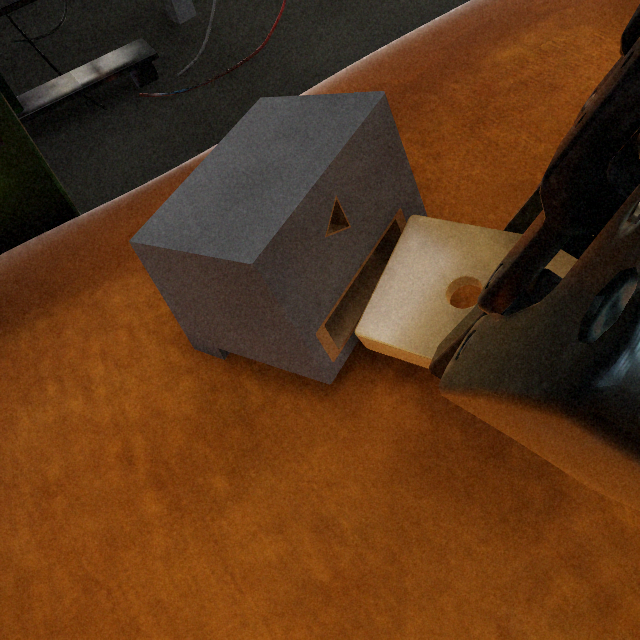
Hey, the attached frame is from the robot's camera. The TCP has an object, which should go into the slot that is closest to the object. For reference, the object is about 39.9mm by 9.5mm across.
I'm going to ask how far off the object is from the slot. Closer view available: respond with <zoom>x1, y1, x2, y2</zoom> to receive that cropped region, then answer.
<zoom>280, 130, 550, 400</zoom>
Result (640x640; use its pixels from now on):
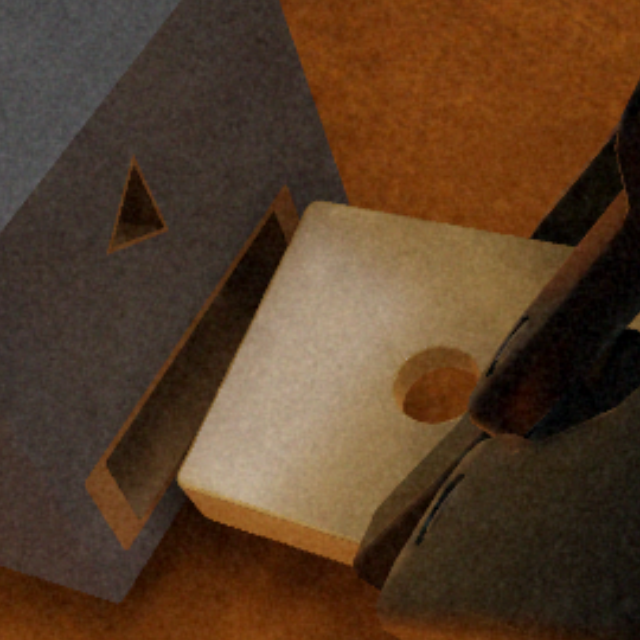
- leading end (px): (254, 355)
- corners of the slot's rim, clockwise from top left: (274, 209), (299, 272), (139, 521), (104, 463)
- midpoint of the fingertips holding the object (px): (534, 438)
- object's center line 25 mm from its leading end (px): (449, 405)
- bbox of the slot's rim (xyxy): [104, 209, 299, 521]
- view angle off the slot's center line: 56°
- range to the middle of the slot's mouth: 17.0 cm
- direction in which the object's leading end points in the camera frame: [-0.81, -0.26, 0.53]
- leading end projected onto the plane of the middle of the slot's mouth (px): (229, 351)
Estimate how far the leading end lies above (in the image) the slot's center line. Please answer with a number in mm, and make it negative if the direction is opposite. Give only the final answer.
+1.6
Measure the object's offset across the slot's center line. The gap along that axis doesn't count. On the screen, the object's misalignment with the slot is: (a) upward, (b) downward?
(a) upward
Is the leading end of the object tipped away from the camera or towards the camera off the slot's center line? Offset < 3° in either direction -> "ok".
towards
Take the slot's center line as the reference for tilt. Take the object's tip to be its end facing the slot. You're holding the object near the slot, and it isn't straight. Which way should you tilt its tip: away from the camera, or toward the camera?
away
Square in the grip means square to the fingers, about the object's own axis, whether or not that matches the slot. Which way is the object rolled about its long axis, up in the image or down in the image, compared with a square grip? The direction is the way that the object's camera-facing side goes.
down
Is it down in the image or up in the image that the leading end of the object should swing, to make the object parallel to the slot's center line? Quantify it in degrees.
down, 4°
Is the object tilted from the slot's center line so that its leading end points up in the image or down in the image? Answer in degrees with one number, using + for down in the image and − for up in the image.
-4
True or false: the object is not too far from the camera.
False
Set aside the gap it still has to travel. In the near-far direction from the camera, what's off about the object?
It's too far from the camera.
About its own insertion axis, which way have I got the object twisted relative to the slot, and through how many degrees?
Counterclockwise, through 12 degrees.
